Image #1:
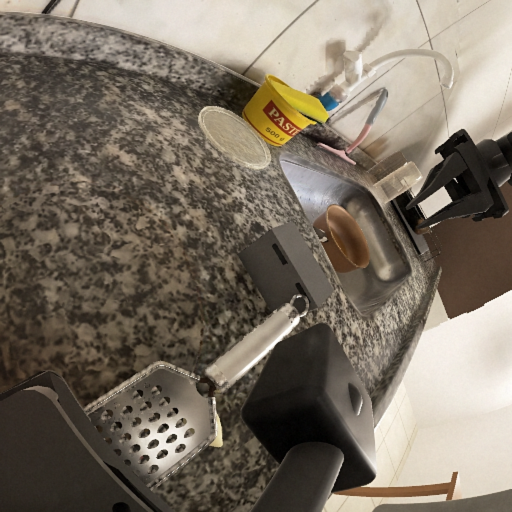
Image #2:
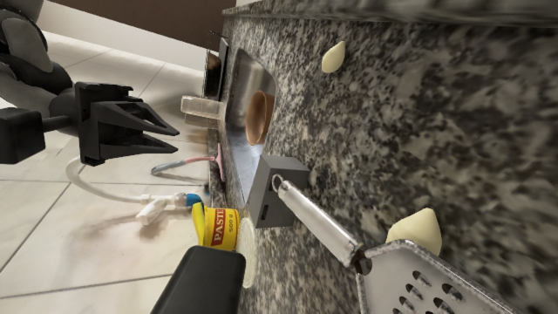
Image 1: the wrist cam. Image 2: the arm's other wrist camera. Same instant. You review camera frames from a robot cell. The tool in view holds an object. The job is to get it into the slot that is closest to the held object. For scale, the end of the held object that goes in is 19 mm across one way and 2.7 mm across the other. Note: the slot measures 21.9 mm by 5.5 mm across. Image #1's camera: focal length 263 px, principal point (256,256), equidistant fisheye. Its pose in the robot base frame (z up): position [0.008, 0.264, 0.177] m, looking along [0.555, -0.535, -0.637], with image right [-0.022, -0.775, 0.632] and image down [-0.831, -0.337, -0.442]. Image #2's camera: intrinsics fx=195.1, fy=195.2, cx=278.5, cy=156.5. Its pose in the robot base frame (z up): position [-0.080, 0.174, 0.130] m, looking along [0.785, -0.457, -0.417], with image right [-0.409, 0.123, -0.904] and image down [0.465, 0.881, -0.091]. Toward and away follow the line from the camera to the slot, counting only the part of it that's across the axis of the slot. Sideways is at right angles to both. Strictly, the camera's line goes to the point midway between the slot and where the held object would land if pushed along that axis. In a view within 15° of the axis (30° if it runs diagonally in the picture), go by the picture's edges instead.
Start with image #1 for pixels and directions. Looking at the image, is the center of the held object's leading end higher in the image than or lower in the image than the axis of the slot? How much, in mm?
6 mm lower
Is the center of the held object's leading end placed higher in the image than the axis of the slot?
no
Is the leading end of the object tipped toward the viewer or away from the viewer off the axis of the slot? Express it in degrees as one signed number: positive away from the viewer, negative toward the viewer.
-8.5
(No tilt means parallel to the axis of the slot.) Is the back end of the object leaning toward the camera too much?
No
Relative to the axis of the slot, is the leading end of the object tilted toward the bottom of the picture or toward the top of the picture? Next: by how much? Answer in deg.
0.4° up
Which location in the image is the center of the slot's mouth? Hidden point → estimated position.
(302,293)
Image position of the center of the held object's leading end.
(307,298)
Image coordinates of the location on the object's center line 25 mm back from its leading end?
(291,313)
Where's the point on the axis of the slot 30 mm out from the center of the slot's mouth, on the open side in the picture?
(286,308)
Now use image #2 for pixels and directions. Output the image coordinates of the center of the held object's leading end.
(272,178)
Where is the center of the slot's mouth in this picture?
(272,182)
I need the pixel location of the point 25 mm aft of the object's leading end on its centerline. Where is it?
(284,189)
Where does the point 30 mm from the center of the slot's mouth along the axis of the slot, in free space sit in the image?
(282,197)
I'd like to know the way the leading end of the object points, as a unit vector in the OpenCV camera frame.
[-0.49, -0.35, 0.80]
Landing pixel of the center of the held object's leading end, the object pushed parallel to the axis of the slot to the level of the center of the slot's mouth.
(272,178)
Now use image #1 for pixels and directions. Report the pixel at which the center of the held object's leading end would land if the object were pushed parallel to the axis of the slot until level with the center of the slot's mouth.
(307,298)
